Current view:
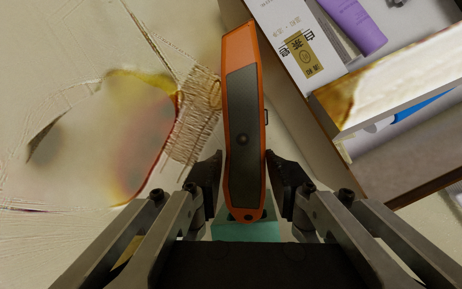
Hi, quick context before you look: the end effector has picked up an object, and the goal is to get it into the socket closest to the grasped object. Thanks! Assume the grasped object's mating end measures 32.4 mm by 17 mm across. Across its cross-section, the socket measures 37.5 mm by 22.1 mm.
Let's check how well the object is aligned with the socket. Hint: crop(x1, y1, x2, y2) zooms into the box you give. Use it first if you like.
crop(170, 40, 390, 260)
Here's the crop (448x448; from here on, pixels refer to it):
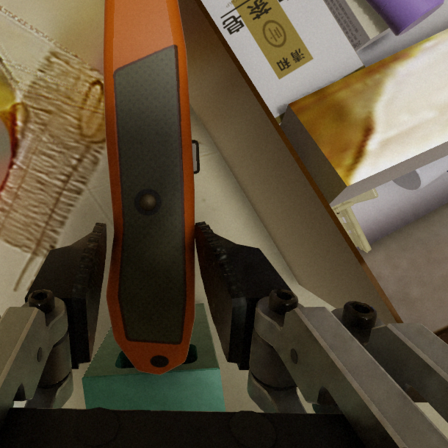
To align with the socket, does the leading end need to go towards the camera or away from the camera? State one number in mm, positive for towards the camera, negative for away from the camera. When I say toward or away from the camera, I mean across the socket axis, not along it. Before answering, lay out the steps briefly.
Leading end at x=154, y=365, socket at x=156, y=355
Gap along the axis ≈ 4.0 mm
Pushed straight in, it lands at x=156, y=375
Its miss has a component of 19.5 px towards the camera
Scale that way ≈ 1.0 px/mm
Offset = 19.5 / 1.0 = 19.5 mm
Answer: -19.5
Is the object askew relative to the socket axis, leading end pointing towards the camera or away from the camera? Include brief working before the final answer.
If it were straight, the object would be seen about 66° from end-on
It's seen about 55° from end-on
Its back end leans 66 - 55 = 11° towards the camera, so its leading end points away from the camera
Answer: Away
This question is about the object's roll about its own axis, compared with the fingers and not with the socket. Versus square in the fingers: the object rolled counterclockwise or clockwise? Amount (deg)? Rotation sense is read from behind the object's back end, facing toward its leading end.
Clockwise, 4 degrees
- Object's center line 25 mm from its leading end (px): x=152, y=309
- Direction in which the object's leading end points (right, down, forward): [0.05, 0.98, 0.20]
